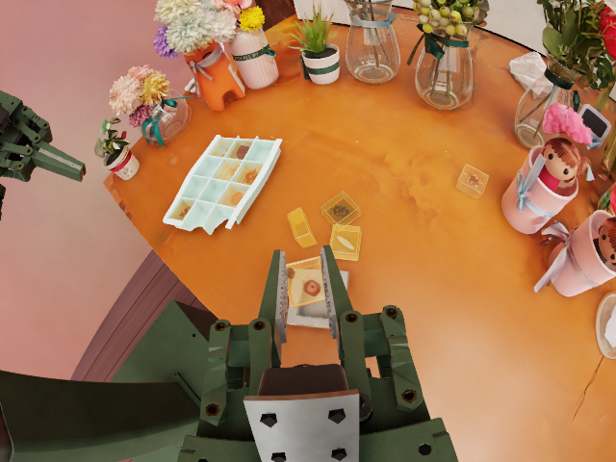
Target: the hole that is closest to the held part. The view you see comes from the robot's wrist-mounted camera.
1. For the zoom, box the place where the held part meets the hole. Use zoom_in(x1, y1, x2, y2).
zoom_in(250, 260, 350, 360)
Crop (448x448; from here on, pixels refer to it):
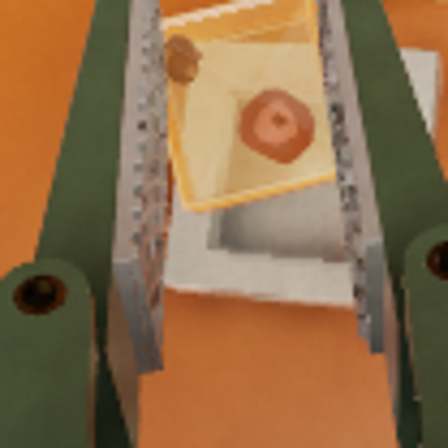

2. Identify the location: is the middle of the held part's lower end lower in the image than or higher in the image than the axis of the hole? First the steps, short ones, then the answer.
Bottom at (253, 113), hole at (293, 174)
Gap along the axis ≈ 37.5 mm
Pushed straight in, it lands at (290, 156)
Its miss has a component of 18.0 px toward the top of the picture
Scale that way ≈ 4.83 px/mm
Offset = 18.0 / 4.83 = 3.7 mm
Final answer: Higher

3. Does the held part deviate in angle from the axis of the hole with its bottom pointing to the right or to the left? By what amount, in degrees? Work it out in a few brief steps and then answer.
Bottom at (253, 113)
10 mm back along its center line: (250, 101)
If it were straight, that would be at (241, 99)
The difference has a component of 9.5 px to the right
At about 5.96 px/mm, that's 9.5 / 5.96 = 1.6 mm
Its rear end leans asin(1.6 / 10) = 9° that way, so its bottom points to the left
Final answer: Left, 9°

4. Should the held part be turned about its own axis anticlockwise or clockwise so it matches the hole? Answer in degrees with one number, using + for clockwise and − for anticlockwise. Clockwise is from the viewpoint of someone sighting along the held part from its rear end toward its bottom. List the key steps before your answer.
Across its bottom, its midline runs from (174, 132) to (332, 93)
Matched to the hole, that would run from (172, 104) to (334, 121)
So it's rolled about 20° anticlockwise
Final answer: 20

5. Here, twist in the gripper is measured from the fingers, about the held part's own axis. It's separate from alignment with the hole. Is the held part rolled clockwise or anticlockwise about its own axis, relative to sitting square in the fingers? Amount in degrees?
Anticlockwise, 9°

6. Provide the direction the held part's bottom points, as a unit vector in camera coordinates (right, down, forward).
[0.04, 0.40, 0.92]

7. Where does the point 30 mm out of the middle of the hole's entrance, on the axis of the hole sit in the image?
(264, 143)
